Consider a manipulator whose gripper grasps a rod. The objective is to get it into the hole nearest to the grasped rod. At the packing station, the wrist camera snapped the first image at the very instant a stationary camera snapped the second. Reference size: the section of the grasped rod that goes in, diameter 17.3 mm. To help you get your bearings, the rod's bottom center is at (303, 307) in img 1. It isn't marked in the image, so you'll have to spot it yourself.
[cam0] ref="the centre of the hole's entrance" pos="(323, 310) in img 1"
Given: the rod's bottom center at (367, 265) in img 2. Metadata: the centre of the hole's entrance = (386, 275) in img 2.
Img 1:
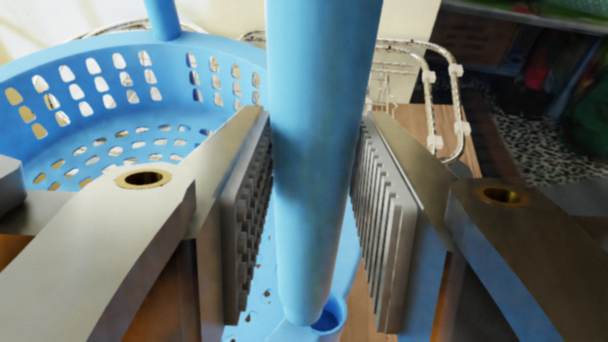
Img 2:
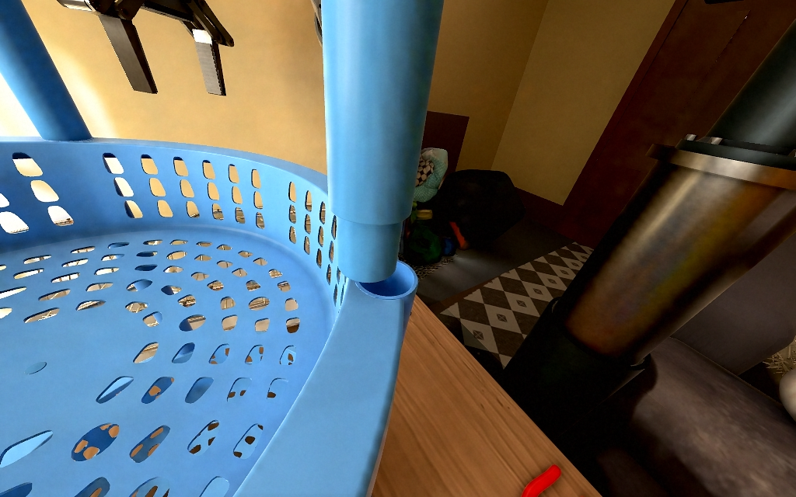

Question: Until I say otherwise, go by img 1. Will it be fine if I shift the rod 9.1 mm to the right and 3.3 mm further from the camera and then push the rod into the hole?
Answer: No. Tilt the rod's upper end 3° nearer to the camera, pivoting on its bottom. Then make that move, and push it straight in.
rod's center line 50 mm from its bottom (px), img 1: (306, 251)
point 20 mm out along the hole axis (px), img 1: (325, 293)
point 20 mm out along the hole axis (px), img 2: (393, 225)
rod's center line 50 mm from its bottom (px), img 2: (380, 52)
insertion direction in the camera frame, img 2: [-0.13, 0.83, 0.54]
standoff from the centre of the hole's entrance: 9.4 mm
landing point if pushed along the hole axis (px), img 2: (365, 288)
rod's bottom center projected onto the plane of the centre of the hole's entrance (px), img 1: (302, 314)

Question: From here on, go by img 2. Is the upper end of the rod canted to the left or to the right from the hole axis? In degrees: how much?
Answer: left, 1°
